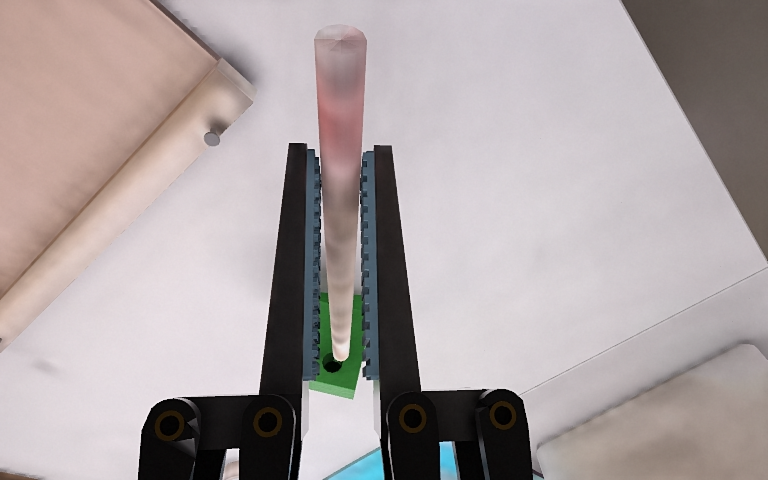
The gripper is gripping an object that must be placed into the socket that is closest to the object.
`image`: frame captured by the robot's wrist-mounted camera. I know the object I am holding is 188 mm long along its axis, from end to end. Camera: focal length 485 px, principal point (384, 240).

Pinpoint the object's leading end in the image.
(341, 353)

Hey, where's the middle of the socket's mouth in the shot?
(332, 362)

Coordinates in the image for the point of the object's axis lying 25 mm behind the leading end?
(340, 335)

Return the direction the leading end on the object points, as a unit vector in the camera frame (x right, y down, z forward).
[-0.07, 0.55, 0.83]

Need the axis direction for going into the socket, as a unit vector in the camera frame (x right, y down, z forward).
[-0.09, 0.45, 0.89]

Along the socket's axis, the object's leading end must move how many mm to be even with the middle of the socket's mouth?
Hard to tell when looking along the axis: roughly 0 to 19 mm. A look from the side would settle it.

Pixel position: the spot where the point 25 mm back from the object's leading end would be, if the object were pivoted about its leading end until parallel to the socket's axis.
(341, 341)

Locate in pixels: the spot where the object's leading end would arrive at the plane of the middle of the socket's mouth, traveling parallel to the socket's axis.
(340, 356)

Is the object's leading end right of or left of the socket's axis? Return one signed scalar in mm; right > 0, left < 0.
4.4

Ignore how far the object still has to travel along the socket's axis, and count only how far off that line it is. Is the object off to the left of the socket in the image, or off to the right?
It's off to the right.

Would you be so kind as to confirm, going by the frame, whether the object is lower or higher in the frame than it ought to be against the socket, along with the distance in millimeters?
Higher, 3.1 mm

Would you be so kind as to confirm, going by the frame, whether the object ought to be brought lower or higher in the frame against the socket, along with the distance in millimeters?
Lower, 3.1 mm

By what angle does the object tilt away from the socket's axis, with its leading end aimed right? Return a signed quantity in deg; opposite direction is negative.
1

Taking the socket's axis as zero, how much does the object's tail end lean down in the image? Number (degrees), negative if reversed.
-6

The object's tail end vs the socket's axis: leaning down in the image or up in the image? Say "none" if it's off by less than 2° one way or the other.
up

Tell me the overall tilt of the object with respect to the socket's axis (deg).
6
